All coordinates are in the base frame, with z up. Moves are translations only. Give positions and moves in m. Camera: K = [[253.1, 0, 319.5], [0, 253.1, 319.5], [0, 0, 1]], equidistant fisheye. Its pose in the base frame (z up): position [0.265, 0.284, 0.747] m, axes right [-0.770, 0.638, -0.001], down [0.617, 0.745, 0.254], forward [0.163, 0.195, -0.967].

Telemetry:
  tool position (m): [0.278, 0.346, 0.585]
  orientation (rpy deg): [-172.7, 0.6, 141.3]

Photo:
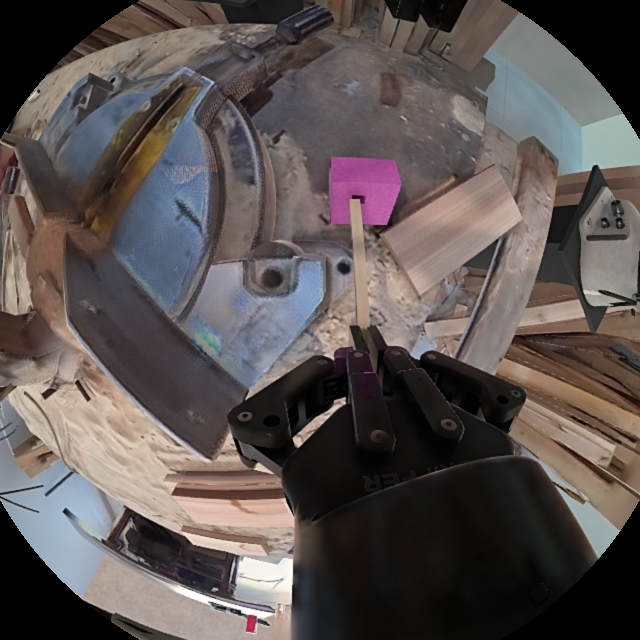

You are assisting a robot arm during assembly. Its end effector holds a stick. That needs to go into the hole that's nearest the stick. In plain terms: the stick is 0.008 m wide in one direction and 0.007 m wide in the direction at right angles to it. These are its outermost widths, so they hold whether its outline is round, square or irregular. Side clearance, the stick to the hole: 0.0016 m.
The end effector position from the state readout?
[0.278, 0.346, 0.585]
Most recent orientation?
[-172.7, 0.6, 141.3]
